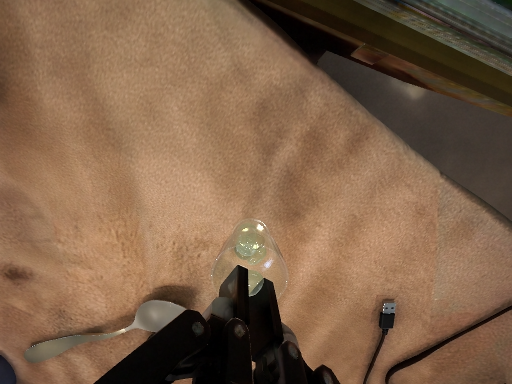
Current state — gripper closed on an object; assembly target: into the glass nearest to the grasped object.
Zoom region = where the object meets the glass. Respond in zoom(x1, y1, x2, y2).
zoom(190, 180, 330, 320)
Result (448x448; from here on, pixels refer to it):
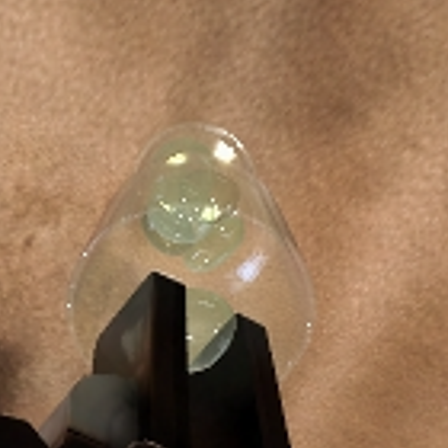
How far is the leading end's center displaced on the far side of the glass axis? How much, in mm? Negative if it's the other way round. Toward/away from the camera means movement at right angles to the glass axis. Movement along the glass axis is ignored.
-2.4
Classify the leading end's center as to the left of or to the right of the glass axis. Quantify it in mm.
Left, 0.5 mm
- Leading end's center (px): (188, 317)
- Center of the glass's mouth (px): (191, 313)
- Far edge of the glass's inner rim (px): (188, 408)
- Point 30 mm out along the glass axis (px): (188, 437)
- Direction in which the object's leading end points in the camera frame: [-0.03, -0.33, 0.94]
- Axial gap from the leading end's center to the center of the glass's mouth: 4.1 mm
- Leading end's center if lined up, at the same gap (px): (190, 327)
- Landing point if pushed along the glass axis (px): (189, 303)
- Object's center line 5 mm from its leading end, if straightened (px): (188, 335)
